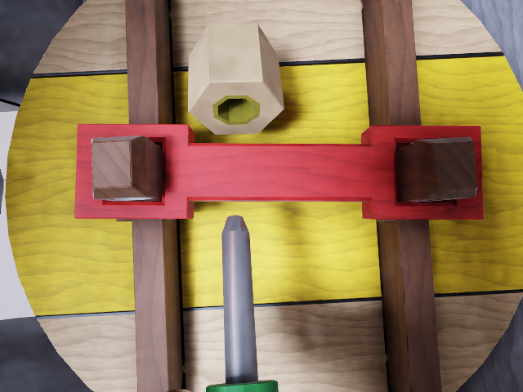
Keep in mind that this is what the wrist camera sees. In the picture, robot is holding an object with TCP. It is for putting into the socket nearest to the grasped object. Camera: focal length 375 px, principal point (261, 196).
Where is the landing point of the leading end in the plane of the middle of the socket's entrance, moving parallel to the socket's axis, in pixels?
(230, 117)
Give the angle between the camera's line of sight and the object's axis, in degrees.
68.5 deg
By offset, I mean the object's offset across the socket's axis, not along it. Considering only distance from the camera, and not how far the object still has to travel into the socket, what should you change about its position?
Move it closer to the camera
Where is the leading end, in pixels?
(234, 217)
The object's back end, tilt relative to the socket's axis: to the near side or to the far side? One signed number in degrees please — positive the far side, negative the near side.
0.2
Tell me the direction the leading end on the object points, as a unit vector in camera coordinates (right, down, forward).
[-0.07, -0.91, 0.41]
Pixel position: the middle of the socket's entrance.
(236, 110)
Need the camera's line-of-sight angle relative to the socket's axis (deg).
52.4 deg
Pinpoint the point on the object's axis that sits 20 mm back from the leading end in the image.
(238, 295)
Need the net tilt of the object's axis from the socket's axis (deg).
0.2 deg
